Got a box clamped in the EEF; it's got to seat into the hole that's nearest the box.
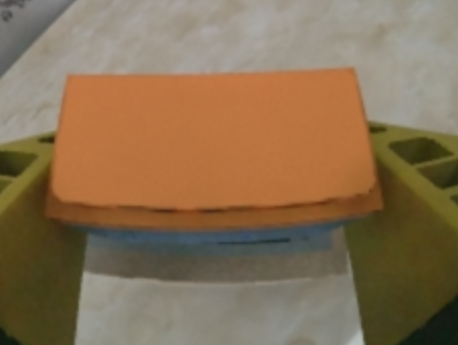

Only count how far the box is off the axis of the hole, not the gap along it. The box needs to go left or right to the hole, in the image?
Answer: Left

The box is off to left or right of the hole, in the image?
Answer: Right

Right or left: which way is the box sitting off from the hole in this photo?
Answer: right

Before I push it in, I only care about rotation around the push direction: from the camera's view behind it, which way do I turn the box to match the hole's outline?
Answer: Clockwise

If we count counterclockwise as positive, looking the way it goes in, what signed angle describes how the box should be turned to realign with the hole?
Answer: -2°

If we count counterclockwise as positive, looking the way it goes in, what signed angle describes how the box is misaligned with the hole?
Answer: 2°

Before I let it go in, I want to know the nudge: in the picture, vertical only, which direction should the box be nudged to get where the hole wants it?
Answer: Up
